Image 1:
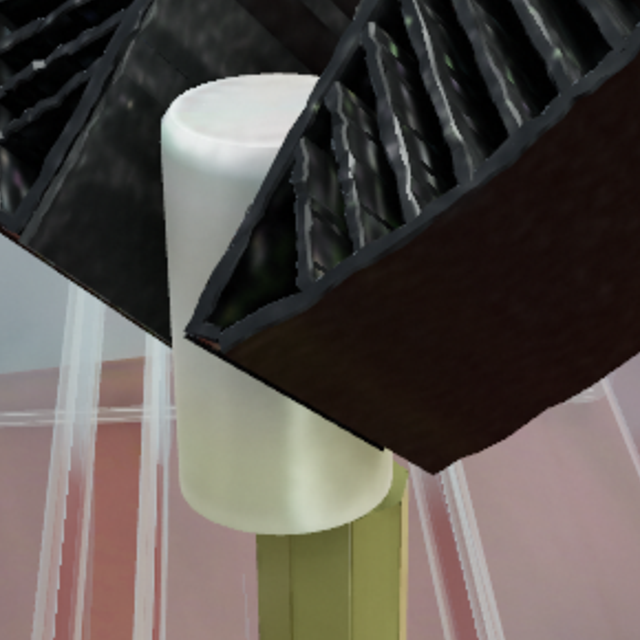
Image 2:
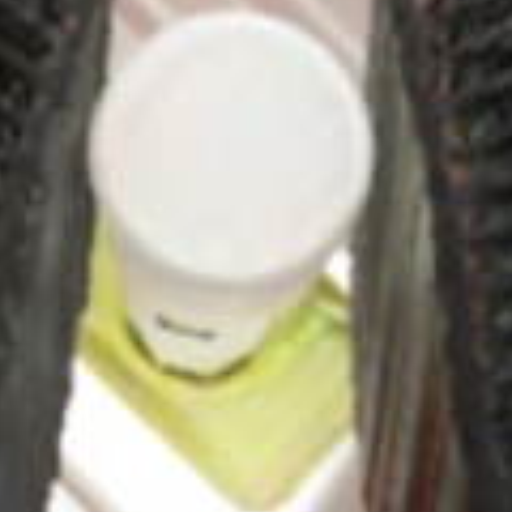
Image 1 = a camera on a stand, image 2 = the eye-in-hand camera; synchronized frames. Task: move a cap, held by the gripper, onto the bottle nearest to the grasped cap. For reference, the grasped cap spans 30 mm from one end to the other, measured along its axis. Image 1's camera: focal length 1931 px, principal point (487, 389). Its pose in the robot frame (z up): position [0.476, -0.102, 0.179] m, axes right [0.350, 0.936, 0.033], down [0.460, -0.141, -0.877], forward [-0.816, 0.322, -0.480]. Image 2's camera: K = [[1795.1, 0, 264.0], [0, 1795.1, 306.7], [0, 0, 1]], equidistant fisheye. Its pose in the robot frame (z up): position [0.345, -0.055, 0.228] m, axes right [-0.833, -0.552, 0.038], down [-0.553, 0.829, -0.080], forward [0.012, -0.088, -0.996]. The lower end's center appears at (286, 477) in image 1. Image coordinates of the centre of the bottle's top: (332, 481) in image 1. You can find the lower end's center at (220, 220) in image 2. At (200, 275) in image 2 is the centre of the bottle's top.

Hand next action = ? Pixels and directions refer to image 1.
Shift the cap 3.6 mm to the right and 2.0 mm further from the camera. Then slide it straight on.
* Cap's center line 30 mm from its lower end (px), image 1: (274, 108)
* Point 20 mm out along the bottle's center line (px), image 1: (331, 249)
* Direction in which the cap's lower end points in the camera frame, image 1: [-0.02, 0.88, 0.48]
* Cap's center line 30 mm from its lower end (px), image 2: (232, 145)
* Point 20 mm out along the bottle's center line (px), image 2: (201, 243)
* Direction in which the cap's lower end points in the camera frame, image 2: [-0.05, 0.09, 1.00]
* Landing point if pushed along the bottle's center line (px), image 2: (220, 222)
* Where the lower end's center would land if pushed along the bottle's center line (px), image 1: (286, 495)
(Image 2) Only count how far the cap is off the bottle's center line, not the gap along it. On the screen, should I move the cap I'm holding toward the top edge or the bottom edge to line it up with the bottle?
bottom
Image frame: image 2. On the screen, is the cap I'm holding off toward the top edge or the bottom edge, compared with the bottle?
top
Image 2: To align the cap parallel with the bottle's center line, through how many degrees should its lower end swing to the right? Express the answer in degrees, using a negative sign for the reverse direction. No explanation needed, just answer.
0
